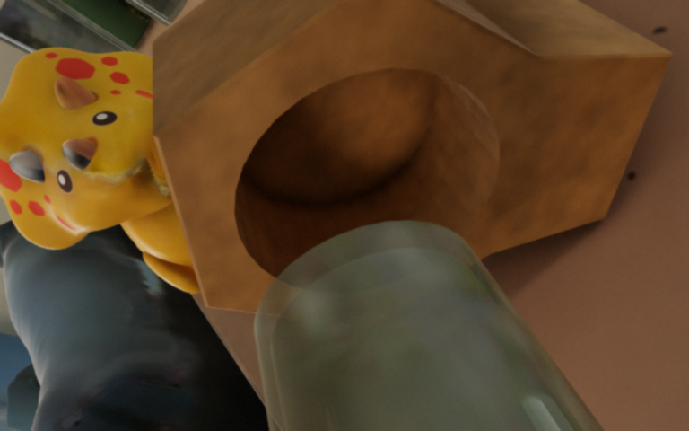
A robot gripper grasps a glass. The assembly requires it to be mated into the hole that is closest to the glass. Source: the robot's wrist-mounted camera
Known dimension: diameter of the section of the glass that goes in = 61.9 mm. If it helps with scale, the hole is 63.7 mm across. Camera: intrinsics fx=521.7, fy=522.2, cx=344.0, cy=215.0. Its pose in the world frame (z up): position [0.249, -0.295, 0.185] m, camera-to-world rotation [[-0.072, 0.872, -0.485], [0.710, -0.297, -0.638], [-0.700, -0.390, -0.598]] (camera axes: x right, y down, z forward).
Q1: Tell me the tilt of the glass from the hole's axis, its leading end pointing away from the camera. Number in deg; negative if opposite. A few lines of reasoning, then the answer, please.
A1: If it were straight, the glass would be seen about 54° from end-on
It's seen about 54° from end-on
Its rear end leans 54 - 54 = 0°
So: 0
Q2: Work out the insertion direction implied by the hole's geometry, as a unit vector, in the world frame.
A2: [-0.88, -0.47, 0.00]
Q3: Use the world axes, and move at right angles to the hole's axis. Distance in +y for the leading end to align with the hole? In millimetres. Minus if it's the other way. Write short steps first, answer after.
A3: Move right ≈ 11.8 mm, along [-0.41, 0.78, -0.47]
Move away from the camera ≈ -27.0 mm, along [0.22, -0.41, -0.88]
y: 11.8 × 0.78 + -27.0 × -0.41 = 20.3 mm
So: 20.3
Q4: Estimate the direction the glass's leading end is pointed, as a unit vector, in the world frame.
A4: [-0.88, -0.47, 0.02]
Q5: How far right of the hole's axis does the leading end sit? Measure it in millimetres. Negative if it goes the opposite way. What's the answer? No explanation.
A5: -11.8
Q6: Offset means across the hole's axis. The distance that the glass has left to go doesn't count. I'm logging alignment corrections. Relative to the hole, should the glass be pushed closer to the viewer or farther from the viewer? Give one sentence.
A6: It should be pushed closer to the viewer.
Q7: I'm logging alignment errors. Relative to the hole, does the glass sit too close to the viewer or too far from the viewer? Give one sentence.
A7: It sits too far from the viewer.
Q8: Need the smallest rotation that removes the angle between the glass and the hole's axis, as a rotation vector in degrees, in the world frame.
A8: [0, -1, 0]
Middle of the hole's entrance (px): (373, 198)
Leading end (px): (370, 309)
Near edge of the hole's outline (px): (328, 83)
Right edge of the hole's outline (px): (499, 141)
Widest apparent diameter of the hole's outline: 278 px
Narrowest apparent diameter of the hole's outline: 206 px
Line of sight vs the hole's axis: 43 deg
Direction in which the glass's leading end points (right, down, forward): [-0.28, -0.63, 0.72]
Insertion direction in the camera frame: [-0.27, -0.63, 0.73]
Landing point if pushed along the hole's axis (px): (360, 284)
